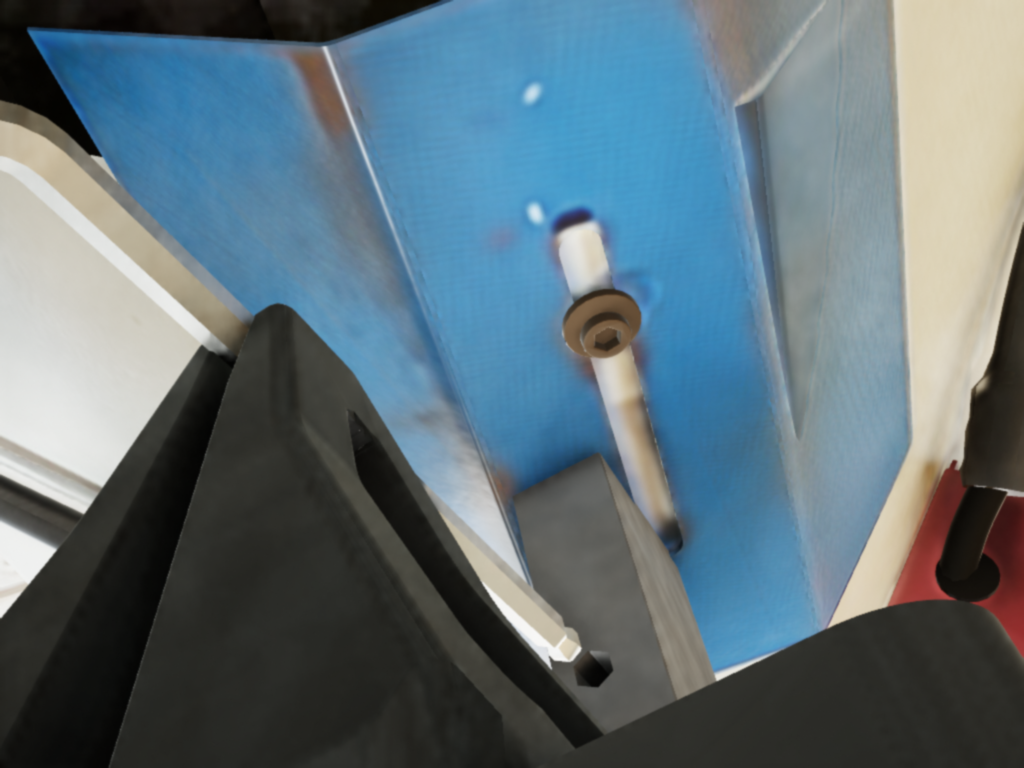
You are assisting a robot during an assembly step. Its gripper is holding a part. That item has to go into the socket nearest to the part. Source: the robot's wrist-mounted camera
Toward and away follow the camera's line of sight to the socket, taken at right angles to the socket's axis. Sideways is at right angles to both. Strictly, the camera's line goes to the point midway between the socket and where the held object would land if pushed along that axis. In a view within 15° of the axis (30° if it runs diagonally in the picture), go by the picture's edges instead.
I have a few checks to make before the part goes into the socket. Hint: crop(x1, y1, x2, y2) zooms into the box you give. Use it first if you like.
crop(440, 528, 680, 768)
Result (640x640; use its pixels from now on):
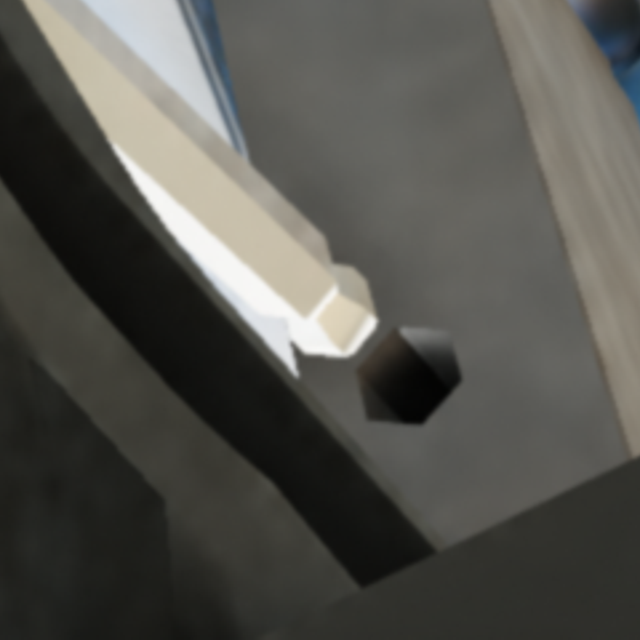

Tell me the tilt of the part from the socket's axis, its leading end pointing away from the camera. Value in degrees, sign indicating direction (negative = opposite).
3.7

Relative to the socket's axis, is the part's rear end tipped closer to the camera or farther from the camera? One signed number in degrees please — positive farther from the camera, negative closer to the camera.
-3.7

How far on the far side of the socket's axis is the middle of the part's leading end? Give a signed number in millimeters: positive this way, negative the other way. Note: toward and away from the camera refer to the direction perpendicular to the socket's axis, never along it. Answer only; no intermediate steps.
-4.6

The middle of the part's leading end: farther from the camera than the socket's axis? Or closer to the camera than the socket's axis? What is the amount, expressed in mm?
closer, 4.6 mm

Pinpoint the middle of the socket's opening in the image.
(408, 375)

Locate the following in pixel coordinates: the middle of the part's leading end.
(346, 325)

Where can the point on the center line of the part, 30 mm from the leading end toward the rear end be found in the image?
(109, 105)

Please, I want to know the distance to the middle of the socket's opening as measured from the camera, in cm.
19.7 cm

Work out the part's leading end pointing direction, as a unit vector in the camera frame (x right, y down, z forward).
[0.44, 0.54, 0.72]

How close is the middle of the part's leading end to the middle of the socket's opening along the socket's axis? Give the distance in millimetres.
14.4 mm

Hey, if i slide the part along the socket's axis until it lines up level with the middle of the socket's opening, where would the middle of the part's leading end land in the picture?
(441, 431)

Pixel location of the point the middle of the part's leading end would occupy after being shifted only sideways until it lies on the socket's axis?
(313, 269)
